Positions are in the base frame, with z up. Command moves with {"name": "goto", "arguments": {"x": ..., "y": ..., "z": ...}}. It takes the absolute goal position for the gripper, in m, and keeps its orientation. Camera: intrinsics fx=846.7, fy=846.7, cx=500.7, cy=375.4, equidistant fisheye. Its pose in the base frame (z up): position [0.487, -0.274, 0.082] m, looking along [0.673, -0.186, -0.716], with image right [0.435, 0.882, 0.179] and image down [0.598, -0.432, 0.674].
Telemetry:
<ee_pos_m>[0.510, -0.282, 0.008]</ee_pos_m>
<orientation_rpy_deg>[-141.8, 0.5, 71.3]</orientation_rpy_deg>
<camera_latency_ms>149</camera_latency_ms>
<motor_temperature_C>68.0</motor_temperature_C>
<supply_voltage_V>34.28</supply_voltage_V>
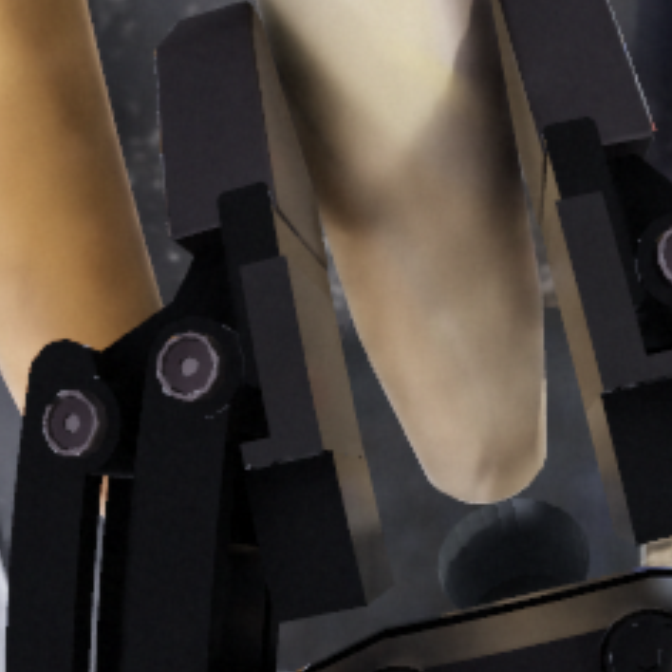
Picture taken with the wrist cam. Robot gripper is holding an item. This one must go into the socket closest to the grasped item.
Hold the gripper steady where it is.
{"name": "goto", "arguments": {"x": 0.510, "y": -0.282, "z": 0.008}}
